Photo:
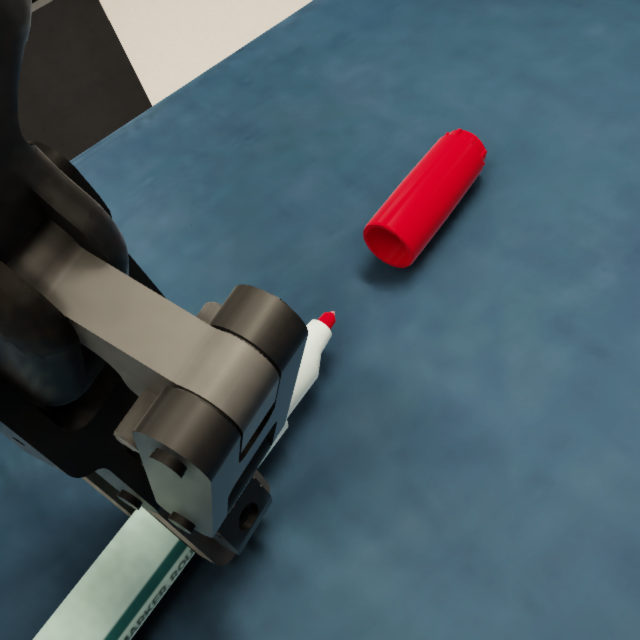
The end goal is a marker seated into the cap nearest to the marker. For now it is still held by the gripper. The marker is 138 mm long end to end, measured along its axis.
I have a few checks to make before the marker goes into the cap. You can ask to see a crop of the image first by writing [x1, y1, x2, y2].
[240, 190, 430, 380]
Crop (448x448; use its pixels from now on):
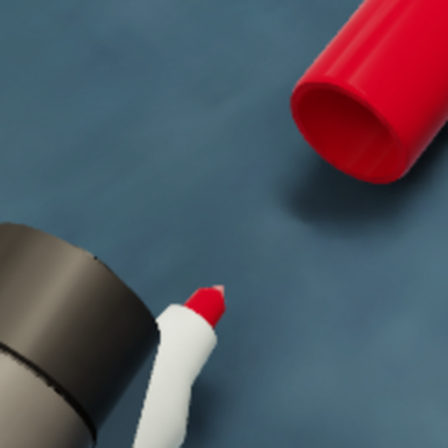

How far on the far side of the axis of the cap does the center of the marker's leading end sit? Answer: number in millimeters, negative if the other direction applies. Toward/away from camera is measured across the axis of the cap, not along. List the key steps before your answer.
Leading end at [222, 285], cap at [347, 133]
Gap along the axis ≈ 27.3 mm
Pushed straight in, it lands at [351, 124]
Its miss has a component of 8.9 px to the near side
Scale that way ≈ 4.4 px/mm
Offset = 8.9 / 4.4 = 2.0 mm
Answer: -2.0

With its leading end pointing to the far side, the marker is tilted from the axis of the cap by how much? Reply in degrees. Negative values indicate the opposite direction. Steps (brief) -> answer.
Leading end at [222, 285]
10 mm back along its center line: [174, 348]
If it were straight, that would be at [172, 348]
The difference has a component of 1.0 px to the near side
At about 3.66 px/mm, that's 1.0 / 3.66 = 0.3 mm
Its tail end leans asin(0.3 / 10) = 2° that way, so its leading end points to the far side
Answer: 2

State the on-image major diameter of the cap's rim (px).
119 px

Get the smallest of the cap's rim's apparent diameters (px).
62 px

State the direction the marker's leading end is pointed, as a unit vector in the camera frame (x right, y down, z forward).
[0.55, -0.71, 0.45]

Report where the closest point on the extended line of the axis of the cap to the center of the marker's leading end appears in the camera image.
[219, 293]

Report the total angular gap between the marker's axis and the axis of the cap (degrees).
2°
